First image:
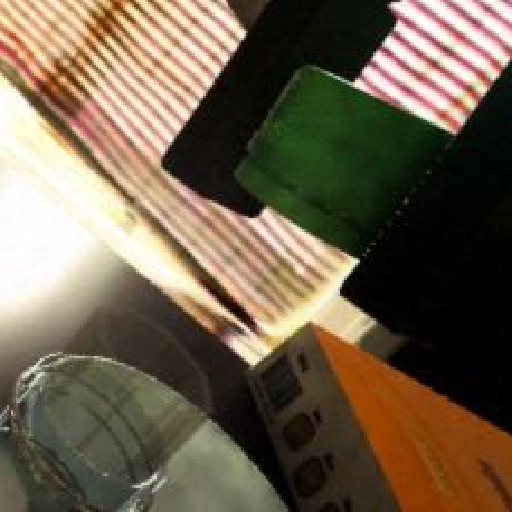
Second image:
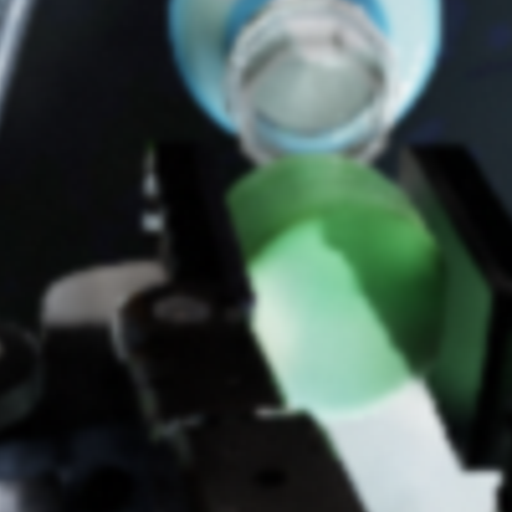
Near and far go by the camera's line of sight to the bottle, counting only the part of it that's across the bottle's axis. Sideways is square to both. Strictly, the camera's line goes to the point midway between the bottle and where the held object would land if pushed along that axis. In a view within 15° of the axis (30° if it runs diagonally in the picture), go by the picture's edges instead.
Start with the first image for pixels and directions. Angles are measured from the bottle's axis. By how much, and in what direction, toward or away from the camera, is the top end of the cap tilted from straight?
4° away from the camera
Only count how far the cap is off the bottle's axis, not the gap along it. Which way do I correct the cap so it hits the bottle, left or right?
left
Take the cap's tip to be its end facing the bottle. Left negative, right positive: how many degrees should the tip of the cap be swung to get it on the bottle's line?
-8°
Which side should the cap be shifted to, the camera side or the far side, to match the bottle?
The camera side, 7.6 mm.
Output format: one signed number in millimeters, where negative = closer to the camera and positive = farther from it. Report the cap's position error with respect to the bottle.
7.6
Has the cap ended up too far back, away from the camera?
Yes
